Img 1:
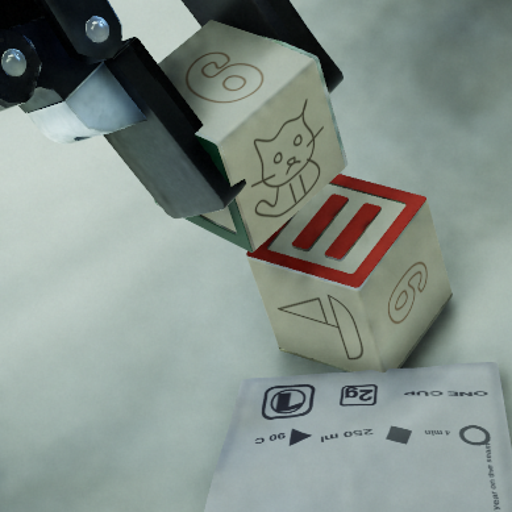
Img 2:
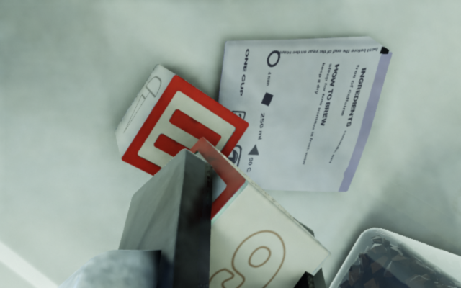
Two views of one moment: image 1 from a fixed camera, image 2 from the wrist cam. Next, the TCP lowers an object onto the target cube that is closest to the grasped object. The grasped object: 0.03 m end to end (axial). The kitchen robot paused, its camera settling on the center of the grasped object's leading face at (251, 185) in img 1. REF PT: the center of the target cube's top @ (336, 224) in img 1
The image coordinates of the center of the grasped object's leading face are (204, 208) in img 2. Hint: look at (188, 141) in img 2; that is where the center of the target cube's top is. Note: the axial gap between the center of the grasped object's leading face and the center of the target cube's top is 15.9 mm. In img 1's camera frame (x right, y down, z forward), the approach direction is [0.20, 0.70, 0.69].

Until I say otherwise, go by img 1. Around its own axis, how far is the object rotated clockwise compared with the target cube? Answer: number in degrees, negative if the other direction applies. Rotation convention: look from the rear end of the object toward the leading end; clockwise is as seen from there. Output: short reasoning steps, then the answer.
Across its leading end, its midline runs from (203, 228) to (299, 143)
Matched to the target cube, that would run from (212, 232) to (289, 139)
So it's rolled about 10° clockwise
Final answer: 10
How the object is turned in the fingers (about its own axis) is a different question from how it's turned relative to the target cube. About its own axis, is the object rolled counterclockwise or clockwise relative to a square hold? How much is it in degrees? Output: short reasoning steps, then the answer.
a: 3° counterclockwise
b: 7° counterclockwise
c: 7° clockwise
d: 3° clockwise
Across its leading end, its midline runs from (203, 228) to (299, 143)
Square in the fingers, that would run from (209, 231) to (292, 140)
So it's rolled about 7° clockwise
Final answer: c
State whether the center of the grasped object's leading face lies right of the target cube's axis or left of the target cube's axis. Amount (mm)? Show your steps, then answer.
Leading end at (251, 185), target cube at (336, 224)
Gap along the axis ≈ 15.9 mm
Pushed straight on, it lands at (270, 238)
Its miss has a component of 66.7 px left
Scale that way ≈ 4.65 px/mm
Offset = 66.7 / 4.65 = 14.3 mm
Final answer: 14.3 mm left
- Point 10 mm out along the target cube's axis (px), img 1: (325, 191)
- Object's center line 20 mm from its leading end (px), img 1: (228, 114)
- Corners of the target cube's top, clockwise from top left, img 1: (315, 165), (428, 195), (358, 288), (243, 254)
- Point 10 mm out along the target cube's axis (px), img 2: (197, 152)
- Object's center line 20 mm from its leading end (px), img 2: (228, 247)
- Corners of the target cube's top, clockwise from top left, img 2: (175, 73), (251, 123), (200, 200), (119, 160)
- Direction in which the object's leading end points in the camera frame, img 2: [-0.35, -0.29, 0.89]
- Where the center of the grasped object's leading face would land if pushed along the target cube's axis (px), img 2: (190, 184)
